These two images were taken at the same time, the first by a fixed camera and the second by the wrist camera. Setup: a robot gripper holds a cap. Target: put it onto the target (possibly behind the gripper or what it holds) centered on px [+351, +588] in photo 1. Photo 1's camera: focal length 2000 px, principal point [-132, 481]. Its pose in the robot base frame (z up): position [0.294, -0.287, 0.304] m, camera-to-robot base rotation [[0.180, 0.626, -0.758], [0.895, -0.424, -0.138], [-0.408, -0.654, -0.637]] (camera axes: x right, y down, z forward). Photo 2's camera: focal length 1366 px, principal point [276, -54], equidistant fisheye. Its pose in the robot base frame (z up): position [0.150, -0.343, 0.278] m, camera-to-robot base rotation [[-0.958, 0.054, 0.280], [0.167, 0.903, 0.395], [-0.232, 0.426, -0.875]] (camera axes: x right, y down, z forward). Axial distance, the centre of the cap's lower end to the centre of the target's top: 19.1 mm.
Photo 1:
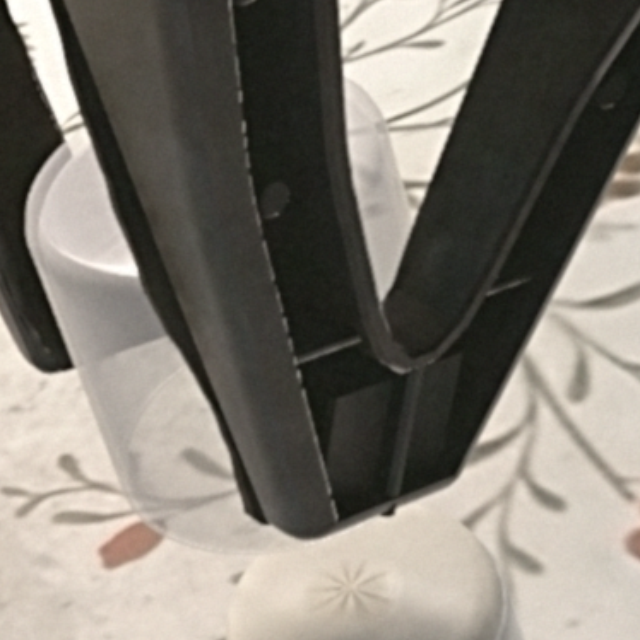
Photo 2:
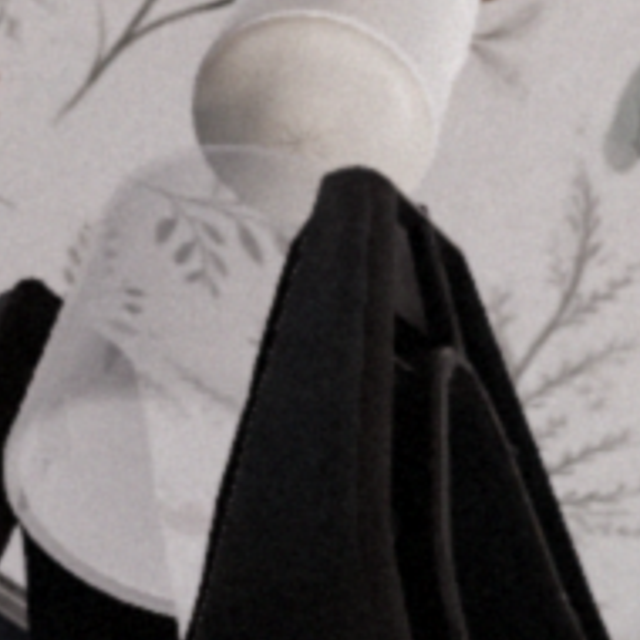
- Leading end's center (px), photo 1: [284, 430]
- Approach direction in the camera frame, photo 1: [0.41, 0.65, 0.64]
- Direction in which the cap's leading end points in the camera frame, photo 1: [0.36, 0.70, 0.61]
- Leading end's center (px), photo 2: [254, 274]
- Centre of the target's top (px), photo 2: [303, 143]
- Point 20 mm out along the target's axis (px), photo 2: [248, 281]
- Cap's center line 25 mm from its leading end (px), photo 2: [180, 520]
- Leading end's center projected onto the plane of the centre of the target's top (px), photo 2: [306, 142]
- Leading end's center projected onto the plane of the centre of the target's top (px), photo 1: [349, 587]
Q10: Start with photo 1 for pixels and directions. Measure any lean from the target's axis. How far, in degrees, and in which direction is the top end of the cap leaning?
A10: 3° to the right
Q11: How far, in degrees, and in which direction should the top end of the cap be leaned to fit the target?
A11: 3° to the left
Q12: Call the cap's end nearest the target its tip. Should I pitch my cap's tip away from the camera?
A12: Yes.
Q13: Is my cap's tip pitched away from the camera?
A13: No.
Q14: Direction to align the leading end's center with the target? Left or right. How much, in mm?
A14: Right, 0.1 mm
